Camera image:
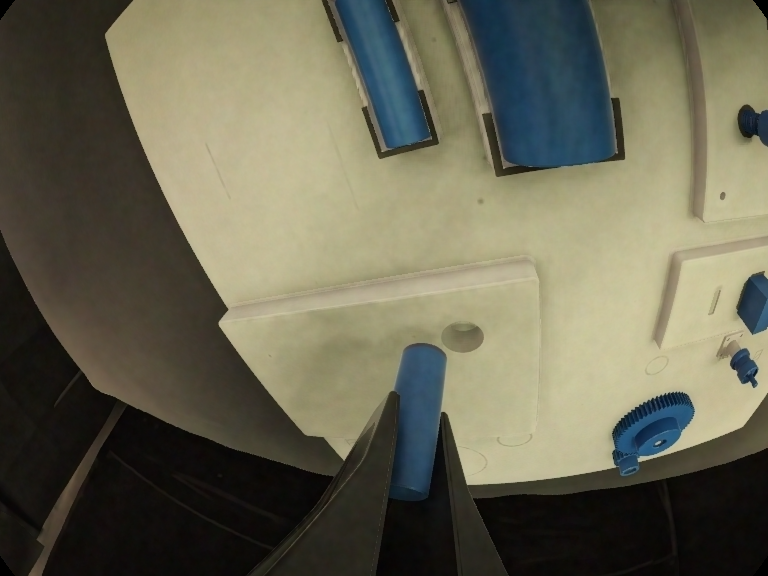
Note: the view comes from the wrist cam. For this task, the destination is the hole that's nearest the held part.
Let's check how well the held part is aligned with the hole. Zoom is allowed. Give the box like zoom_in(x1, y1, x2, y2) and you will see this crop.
zoom_in(290, 256, 610, 576)
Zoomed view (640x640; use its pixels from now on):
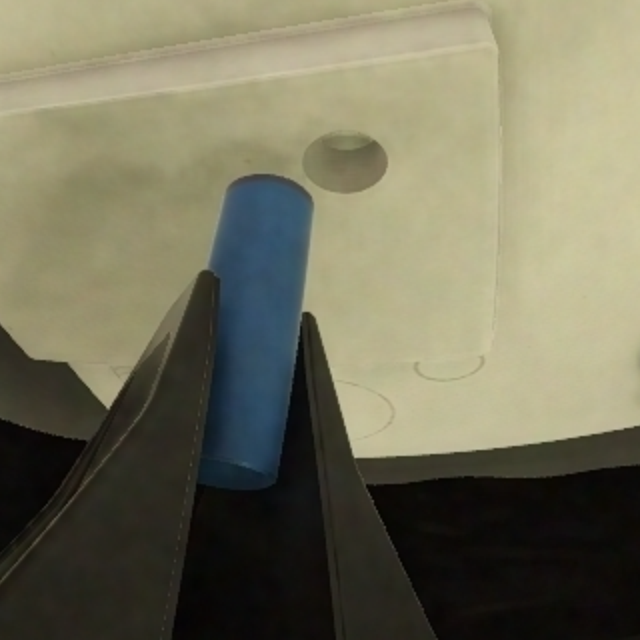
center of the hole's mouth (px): (344, 164)
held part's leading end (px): (268, 202)
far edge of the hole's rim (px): (341, 194)
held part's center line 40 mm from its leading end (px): (228, 414)
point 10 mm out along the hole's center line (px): (343, 201)
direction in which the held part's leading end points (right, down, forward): [0.21, -0.62, 0.75]
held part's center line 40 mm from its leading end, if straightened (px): (234, 408)
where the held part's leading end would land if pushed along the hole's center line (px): (276, 145)
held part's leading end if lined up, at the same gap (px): (343, 222)
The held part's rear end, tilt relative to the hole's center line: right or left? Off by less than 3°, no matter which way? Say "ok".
ok
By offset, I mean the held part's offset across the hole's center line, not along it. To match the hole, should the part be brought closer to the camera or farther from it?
Farther
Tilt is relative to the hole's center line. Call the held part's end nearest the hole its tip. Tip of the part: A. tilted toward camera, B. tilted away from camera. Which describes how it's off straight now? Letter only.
A
